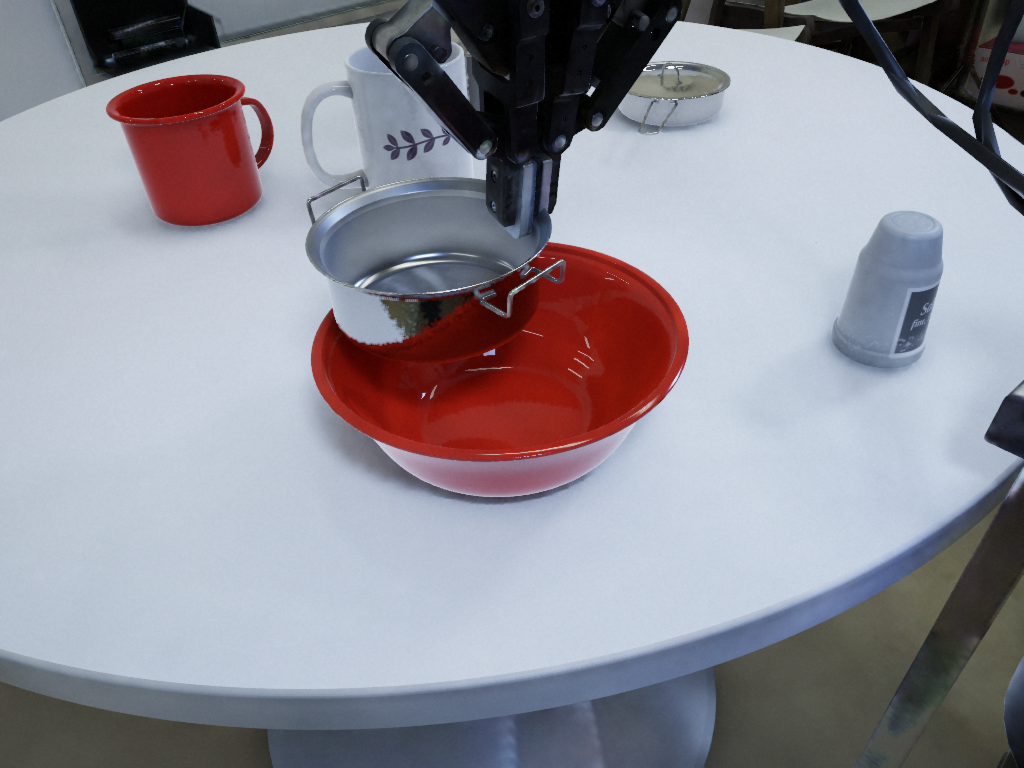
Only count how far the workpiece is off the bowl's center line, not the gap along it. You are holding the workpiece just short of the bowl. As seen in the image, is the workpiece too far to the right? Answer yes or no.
No

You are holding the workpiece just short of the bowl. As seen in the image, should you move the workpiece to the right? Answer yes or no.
Yes

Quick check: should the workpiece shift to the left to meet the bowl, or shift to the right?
It should shift to the right.

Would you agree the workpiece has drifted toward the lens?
No
